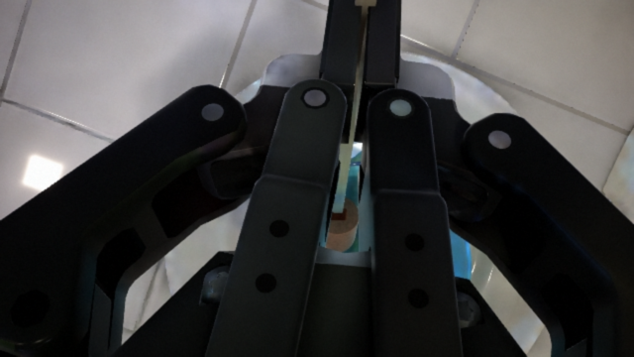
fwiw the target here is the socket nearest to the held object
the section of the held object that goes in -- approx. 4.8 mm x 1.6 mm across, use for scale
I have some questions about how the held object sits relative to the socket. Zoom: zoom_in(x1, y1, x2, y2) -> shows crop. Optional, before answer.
zoom_in(290, 160, 390, 260)
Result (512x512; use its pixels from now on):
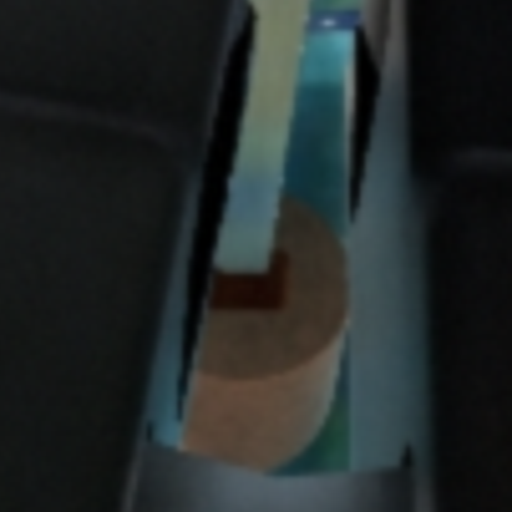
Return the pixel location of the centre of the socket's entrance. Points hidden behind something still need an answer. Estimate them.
[240, 279]
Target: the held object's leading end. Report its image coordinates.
[242, 266]
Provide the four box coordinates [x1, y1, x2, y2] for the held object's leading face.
[216, 258, 268, 273]
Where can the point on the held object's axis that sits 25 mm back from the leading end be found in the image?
[256, 166]
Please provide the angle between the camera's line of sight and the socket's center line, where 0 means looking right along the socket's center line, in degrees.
28
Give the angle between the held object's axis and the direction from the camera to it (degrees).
20
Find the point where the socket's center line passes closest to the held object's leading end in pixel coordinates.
[244, 247]
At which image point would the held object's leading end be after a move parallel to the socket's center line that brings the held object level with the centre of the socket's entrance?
[238, 297]
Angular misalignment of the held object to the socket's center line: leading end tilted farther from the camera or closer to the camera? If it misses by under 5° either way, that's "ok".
Farther
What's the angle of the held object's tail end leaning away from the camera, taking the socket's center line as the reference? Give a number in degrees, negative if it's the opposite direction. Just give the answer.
-9
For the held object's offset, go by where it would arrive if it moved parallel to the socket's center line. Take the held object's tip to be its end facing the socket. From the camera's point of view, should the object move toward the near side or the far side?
Toward the far side.
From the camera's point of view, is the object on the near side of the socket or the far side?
The near side.
